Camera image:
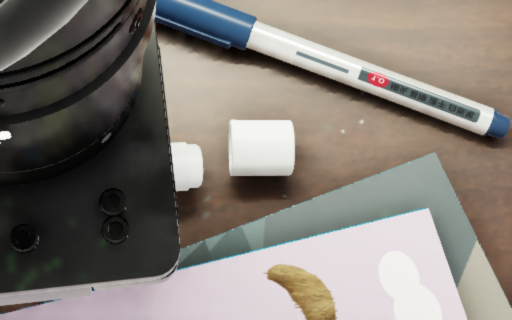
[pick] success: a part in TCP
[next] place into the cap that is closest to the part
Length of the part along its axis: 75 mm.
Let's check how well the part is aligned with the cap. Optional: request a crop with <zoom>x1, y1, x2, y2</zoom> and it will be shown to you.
<zoom>110, 80, 260, 230</zoom>
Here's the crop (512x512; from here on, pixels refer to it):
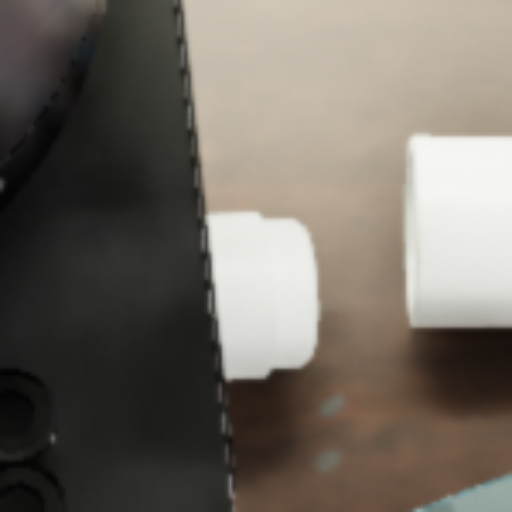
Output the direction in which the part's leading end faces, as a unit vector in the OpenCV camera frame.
[0.97, -0.05, 0.25]
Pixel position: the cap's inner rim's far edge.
[405, 232]
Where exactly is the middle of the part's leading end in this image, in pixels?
[304, 292]
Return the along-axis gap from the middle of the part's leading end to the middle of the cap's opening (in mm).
10.9
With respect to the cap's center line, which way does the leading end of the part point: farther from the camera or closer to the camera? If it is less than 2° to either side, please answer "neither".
Farther
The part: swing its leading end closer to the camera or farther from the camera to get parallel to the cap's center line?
Closer
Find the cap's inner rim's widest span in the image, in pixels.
166
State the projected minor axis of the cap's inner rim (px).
10
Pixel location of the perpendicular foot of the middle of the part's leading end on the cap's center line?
[303, 232]
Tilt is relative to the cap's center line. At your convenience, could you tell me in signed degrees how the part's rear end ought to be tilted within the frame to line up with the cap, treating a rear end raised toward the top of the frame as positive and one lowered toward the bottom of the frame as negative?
+2.6°
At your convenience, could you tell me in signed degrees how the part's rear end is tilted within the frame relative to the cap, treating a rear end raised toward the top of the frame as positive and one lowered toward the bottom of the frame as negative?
-2.6°
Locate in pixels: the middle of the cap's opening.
[410, 232]
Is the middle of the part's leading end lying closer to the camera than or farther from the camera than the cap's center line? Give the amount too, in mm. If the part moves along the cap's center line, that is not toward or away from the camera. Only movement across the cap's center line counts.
Unclear from this view: somewhere between 8.0 mm closer and 16.0 mm farther. I'd look again from closer, or from another side.
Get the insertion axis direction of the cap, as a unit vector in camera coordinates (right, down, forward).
[1.00, 0.00, 0.09]
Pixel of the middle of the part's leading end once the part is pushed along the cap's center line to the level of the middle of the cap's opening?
[413, 292]
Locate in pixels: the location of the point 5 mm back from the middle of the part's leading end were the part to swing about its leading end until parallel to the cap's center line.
[254, 292]
